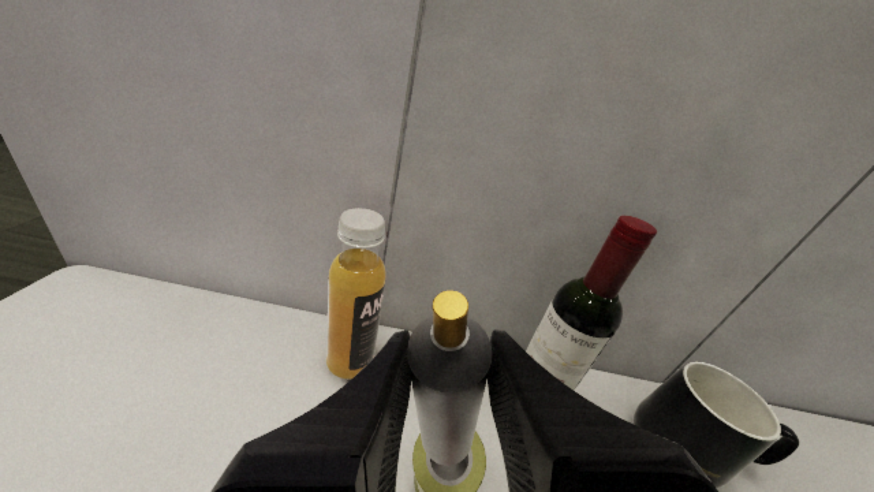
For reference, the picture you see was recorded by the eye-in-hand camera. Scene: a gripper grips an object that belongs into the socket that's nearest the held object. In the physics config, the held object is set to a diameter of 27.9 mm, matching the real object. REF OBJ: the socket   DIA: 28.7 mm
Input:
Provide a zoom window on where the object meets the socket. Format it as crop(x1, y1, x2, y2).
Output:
crop(330, 292, 530, 492)
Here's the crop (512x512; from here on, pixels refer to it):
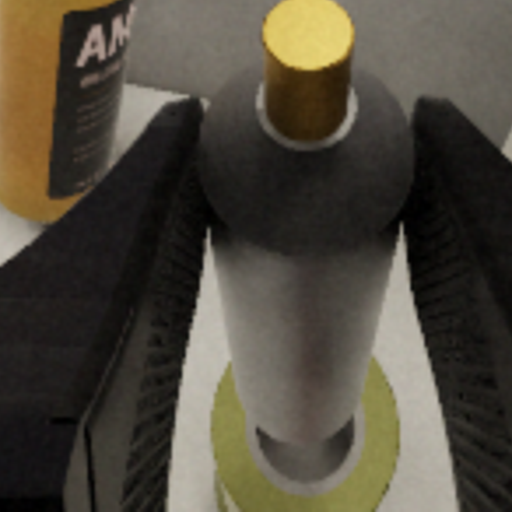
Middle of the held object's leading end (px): (299, 367)
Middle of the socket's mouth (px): (305, 422)
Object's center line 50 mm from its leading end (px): (301, 282)
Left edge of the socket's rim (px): (255, 422)
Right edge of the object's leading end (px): (364, 367)
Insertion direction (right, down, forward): [0.00, 0.71, 0.71]
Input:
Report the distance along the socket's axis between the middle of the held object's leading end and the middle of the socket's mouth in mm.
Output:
Can't tell exactly when looking along the axis: probably 60 to 90 mm. A side view would help.
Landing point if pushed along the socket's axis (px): (293, 449)
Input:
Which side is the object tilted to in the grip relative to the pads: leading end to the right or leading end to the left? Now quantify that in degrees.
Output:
0 degrees
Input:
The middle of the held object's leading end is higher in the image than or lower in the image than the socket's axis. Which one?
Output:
Lower
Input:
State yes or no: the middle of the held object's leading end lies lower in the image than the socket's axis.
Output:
Yes
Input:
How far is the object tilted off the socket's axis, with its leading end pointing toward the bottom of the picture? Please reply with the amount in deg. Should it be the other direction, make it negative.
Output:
0
